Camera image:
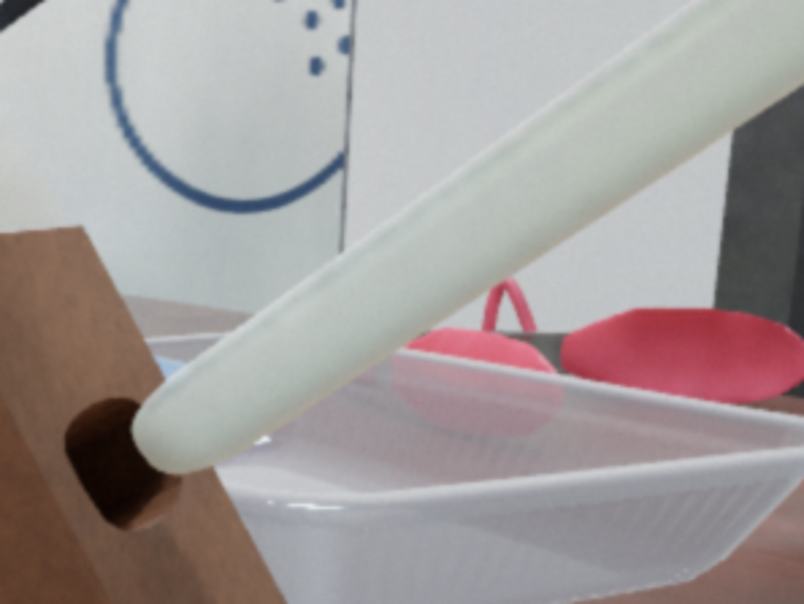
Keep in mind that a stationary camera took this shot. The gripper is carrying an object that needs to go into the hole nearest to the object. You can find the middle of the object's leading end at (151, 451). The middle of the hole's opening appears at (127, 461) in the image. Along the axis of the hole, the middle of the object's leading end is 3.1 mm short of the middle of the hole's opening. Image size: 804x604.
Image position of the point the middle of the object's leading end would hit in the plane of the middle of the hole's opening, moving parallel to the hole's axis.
(120, 467)
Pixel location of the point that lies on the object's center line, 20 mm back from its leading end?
(354, 310)
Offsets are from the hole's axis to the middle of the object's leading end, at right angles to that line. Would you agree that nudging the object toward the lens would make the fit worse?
Yes
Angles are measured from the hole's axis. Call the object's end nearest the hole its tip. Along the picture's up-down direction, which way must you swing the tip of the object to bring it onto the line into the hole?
Upward
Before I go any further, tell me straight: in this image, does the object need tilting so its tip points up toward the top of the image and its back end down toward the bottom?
Yes
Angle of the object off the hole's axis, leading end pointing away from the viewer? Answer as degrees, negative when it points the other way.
3.0
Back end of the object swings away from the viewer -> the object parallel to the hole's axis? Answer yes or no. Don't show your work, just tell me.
yes
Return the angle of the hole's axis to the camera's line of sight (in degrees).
67.1
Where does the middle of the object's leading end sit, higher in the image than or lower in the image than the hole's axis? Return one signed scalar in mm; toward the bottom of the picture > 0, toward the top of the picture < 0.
0
